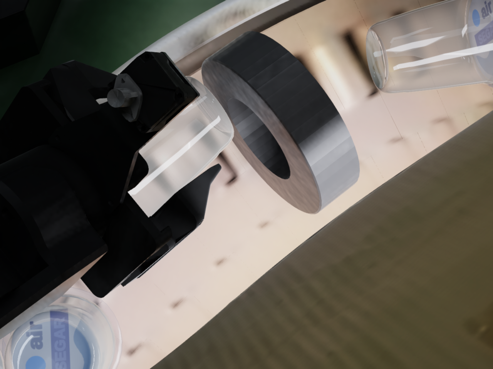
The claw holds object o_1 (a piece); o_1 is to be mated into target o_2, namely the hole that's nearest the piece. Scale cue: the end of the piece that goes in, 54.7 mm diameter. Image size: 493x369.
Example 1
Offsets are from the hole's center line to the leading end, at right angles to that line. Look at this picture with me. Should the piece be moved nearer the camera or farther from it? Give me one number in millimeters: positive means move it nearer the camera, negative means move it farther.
+21.0 mm
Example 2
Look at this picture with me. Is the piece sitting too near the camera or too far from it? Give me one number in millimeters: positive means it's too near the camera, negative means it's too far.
-21.0 mm
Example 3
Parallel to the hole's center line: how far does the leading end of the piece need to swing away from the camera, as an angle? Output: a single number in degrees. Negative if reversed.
1
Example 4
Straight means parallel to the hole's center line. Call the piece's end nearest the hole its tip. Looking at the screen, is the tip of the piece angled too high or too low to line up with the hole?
Too high
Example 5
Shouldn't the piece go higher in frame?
No
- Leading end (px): [211, 105]
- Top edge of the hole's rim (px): [229, 98]
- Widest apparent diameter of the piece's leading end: 76 px
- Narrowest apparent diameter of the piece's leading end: 18 px
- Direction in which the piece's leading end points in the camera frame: [0.76, -0.62, 0.20]
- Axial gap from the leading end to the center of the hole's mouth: 0.0058 m
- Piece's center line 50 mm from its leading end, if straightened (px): [144, 153]
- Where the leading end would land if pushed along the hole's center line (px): [218, 100]
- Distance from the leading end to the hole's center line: 0.0388 m
